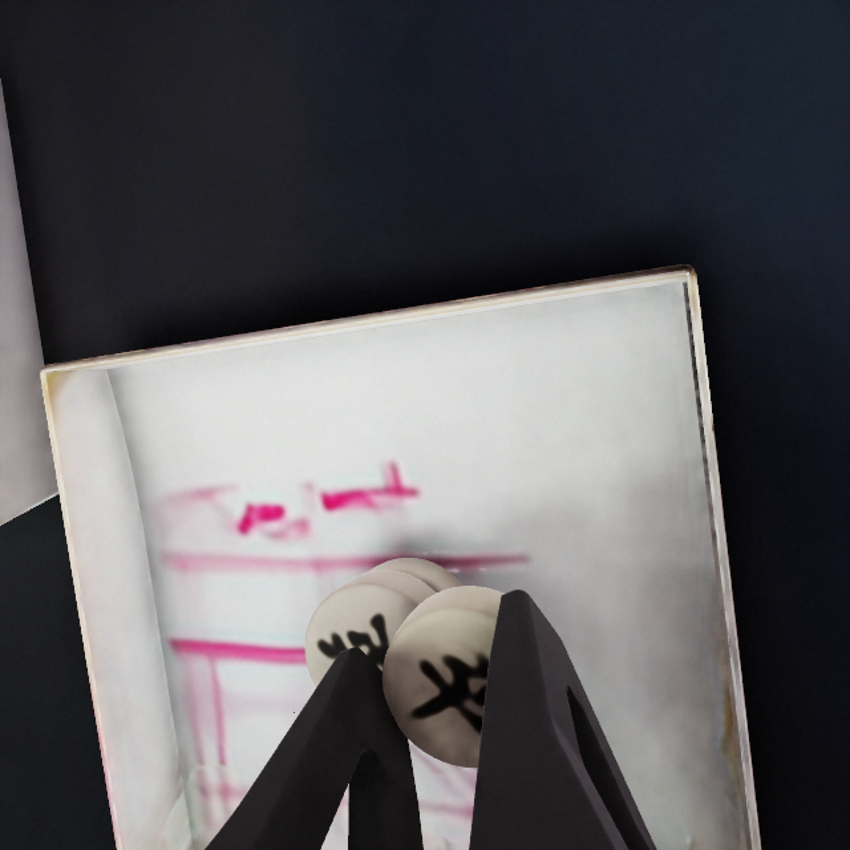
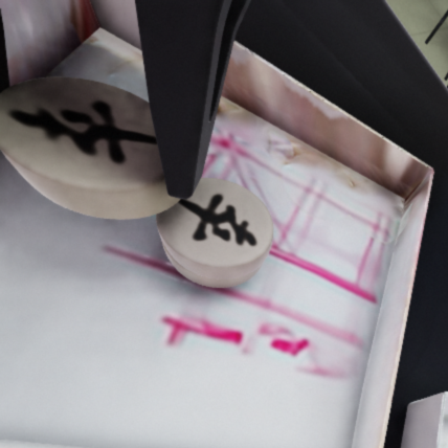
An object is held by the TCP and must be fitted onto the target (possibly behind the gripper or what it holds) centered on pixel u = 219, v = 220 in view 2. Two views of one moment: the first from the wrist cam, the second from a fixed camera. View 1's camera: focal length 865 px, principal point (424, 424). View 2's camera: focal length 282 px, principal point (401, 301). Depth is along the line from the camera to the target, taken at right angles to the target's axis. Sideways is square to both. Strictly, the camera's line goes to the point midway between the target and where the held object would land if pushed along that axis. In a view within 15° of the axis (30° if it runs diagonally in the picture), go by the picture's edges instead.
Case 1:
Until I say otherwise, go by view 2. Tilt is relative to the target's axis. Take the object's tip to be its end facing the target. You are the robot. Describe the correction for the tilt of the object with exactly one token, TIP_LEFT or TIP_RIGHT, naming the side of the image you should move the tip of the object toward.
TIP_RIGHT
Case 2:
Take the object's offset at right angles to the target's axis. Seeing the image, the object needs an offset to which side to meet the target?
The right
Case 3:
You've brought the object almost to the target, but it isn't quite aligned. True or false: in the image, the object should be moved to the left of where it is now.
False
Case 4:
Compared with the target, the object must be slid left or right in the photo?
Right
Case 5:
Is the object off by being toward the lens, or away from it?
Away from the lens, 11.8 mm.
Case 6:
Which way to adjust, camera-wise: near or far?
Near.
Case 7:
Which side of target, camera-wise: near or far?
Far.
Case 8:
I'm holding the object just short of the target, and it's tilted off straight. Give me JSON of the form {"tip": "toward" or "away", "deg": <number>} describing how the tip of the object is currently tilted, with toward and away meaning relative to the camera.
{"tip": "toward", "deg": 4}
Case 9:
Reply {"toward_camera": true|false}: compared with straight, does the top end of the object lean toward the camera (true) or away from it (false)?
{"toward_camera": false}
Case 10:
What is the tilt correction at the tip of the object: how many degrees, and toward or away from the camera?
4° away from the camera
